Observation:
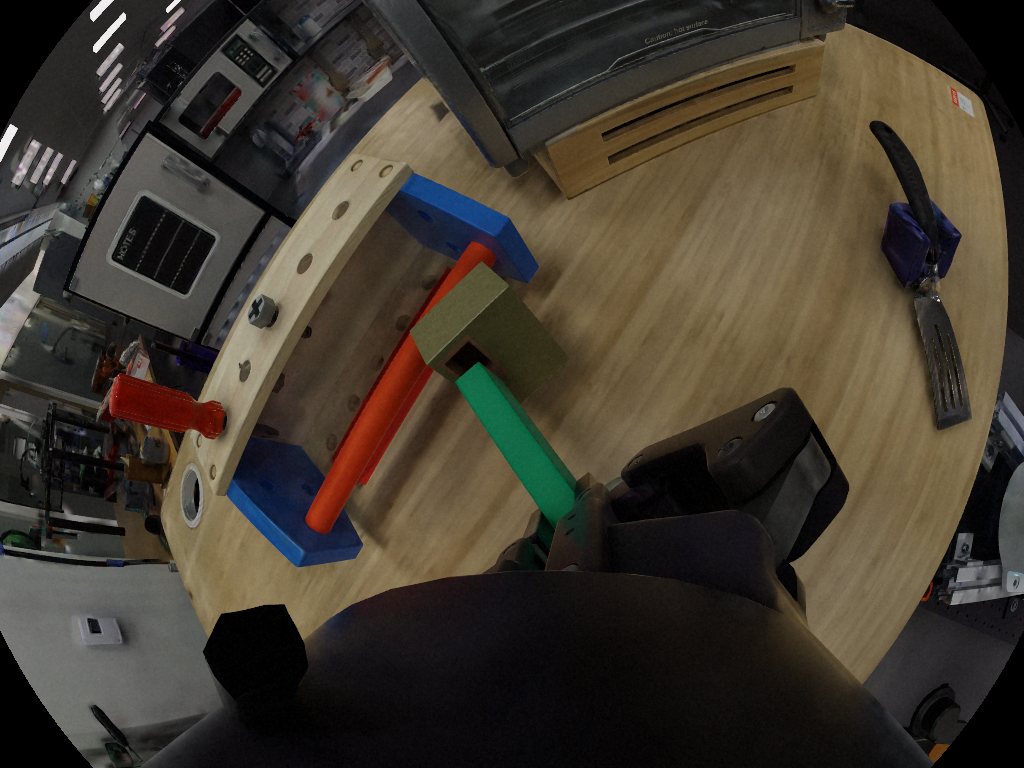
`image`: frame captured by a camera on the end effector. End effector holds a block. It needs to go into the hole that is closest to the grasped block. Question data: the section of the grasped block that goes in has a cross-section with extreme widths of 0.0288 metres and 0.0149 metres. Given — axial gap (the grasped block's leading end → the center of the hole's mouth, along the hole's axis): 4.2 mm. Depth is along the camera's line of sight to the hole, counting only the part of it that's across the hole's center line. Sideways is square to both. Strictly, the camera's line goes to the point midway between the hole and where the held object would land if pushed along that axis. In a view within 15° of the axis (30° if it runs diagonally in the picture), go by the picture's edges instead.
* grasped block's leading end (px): (479, 381)
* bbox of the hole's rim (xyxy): [444, 340, 503, 392]
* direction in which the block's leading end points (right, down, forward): [-0.53, -0.71, 0.46]
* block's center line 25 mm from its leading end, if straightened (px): (501, 413)
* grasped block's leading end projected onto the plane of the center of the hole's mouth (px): (476, 376)
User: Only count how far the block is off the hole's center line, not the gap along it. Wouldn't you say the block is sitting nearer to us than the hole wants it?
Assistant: No
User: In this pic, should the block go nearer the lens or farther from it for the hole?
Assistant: Nearer
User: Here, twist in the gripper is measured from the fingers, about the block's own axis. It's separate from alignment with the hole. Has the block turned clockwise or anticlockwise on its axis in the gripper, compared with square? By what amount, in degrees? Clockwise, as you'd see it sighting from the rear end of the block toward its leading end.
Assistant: 1° clockwise
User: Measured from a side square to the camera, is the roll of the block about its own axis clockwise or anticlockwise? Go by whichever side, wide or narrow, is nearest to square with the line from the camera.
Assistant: anticlockwise
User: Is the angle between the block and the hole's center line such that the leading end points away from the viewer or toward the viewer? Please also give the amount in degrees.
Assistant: 15° toward
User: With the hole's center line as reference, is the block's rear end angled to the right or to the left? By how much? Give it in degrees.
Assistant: 1° right
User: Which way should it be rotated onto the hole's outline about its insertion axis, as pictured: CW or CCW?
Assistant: CCW
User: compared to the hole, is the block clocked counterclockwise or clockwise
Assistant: clockwise
